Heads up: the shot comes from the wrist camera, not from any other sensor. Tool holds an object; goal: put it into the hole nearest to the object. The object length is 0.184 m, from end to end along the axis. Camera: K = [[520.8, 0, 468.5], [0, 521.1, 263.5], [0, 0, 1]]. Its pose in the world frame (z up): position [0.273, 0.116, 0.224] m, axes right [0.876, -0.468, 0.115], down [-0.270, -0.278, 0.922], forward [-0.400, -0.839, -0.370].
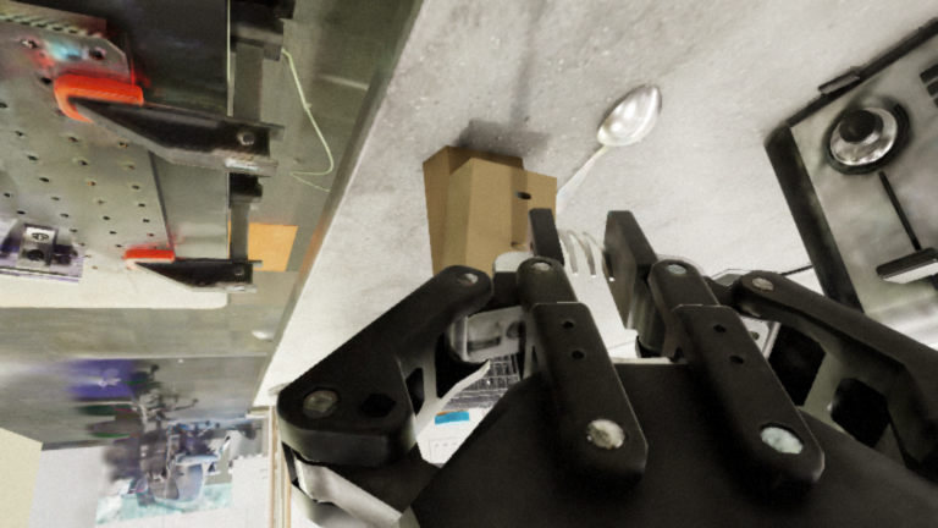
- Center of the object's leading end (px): (519, 249)
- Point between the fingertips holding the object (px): (576, 236)
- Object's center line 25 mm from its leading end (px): (524, 247)
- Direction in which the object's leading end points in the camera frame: [-0.02, 0.01, 1.00]
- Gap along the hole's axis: 1.1 mm
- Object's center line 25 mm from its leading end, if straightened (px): (539, 242)
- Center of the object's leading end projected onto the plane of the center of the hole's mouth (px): (518, 249)

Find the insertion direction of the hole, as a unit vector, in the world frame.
[-0.75, -0.61, -0.25]

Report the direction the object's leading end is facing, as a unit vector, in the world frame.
[-0.42, -0.83, -0.37]

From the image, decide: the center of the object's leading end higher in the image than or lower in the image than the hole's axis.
Lower

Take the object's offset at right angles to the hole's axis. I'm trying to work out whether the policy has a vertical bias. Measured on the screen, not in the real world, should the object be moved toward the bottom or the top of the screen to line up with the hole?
Top

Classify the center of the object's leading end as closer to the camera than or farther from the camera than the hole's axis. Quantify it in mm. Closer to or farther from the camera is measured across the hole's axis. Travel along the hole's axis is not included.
1.6 mm closer

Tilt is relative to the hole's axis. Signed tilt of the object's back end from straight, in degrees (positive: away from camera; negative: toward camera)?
-24.3°

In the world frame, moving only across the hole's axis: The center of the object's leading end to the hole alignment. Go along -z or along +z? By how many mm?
2.1 mm -z
